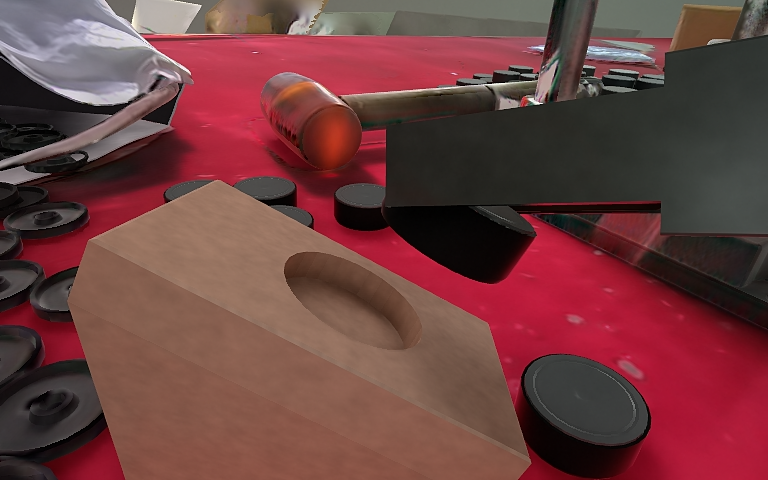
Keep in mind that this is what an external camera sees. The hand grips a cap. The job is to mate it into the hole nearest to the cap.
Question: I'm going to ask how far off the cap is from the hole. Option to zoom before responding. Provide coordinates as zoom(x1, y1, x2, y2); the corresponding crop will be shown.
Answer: zoom(140, 90, 520, 470)
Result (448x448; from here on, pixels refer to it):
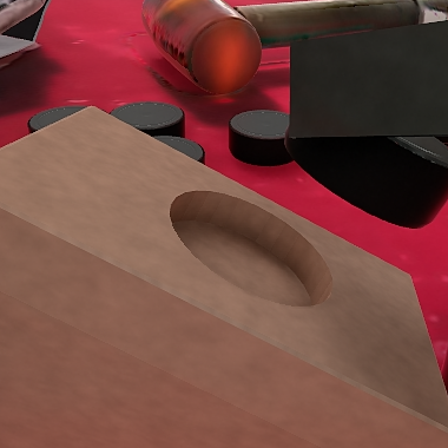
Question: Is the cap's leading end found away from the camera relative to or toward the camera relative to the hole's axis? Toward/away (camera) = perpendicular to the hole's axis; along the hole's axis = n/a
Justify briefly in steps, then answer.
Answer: Leading end at (355, 179), hole at (254, 243)
Gap along the axis ≈ 20.6 mm
Pushed straight in, it lands at (306, 258)
Its miss has a component of 14.3 px away from the camera
Scale that way ≈ 2.01 px/mm
Offset = 14.3 / 2.01 = 7.1 mm
Answer: Away
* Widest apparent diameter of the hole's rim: 183 px
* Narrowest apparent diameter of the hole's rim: 80 px
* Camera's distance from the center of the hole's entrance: 11.3 cm
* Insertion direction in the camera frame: [-0.48, 0.82, 0.31]
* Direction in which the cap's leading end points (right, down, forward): [-0.47, 0.82, 0.31]
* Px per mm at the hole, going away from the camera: 2.1
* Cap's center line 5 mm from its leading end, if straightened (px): (368, 159)
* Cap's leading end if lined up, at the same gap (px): (303, 158)
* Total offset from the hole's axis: 13.0 mm
